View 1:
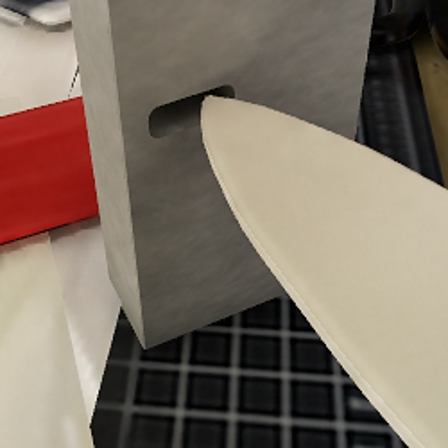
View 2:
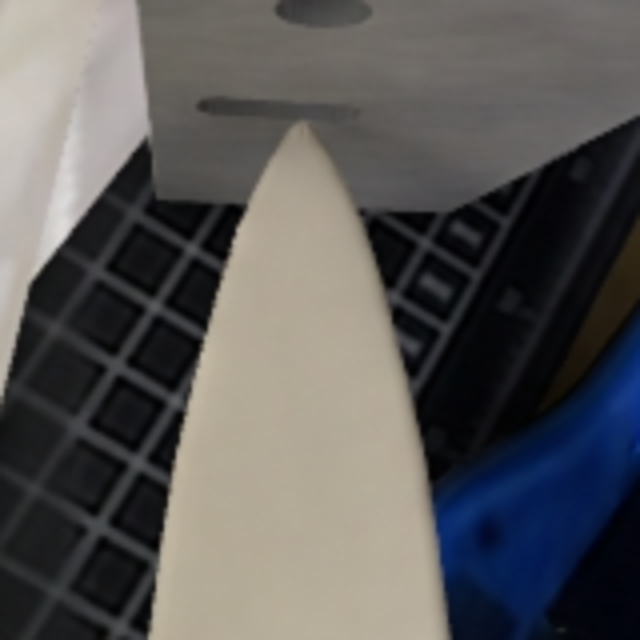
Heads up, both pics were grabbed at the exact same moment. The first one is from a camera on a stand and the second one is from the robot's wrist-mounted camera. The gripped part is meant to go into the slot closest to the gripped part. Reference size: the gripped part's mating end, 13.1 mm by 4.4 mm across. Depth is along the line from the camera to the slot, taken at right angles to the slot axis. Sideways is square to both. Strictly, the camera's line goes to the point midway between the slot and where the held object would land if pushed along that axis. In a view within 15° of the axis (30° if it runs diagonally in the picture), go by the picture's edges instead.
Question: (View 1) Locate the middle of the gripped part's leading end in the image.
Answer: [207, 104]
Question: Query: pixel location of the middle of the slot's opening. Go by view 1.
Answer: [192, 111]
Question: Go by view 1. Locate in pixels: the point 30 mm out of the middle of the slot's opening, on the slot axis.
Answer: [288, 235]
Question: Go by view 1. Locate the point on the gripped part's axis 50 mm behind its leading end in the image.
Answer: [405, 273]
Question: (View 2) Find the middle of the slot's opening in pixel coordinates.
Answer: [280, 110]
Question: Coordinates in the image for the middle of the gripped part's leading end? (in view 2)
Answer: [302, 123]
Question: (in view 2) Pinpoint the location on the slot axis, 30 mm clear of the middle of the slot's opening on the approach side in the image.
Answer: [270, 438]
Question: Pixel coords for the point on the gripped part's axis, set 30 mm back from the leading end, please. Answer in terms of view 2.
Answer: [300, 456]
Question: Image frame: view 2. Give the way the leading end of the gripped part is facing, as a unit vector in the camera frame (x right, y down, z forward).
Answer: [-0.02, -0.92, 0.38]
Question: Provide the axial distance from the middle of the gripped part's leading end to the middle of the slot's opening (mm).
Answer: 1.6 mm
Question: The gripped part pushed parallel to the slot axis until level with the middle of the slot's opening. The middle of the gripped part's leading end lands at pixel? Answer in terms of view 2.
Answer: [302, 106]
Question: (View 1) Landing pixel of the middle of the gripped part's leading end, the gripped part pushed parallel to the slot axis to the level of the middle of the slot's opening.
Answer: [202, 99]
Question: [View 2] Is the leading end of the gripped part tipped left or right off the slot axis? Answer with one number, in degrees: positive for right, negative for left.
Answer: -1
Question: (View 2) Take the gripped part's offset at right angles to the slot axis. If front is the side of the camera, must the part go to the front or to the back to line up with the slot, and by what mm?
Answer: To the back, 1.6 mm.
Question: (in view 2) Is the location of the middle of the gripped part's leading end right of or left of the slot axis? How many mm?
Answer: Right, 2.1 mm
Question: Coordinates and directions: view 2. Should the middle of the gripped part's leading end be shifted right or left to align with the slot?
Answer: Left
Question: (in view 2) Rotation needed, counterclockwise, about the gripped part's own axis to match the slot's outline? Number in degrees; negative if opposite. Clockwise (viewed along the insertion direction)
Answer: -8
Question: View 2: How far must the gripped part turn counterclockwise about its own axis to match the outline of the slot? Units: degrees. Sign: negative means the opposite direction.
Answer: -8
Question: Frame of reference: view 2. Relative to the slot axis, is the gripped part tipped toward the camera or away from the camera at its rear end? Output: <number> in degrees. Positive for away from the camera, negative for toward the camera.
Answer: -13
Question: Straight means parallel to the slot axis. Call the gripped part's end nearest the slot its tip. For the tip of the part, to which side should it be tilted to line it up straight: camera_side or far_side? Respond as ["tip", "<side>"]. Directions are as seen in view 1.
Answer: ["tip", "camera_side"]
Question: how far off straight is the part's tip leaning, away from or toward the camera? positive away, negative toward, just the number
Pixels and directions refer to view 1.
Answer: +12°
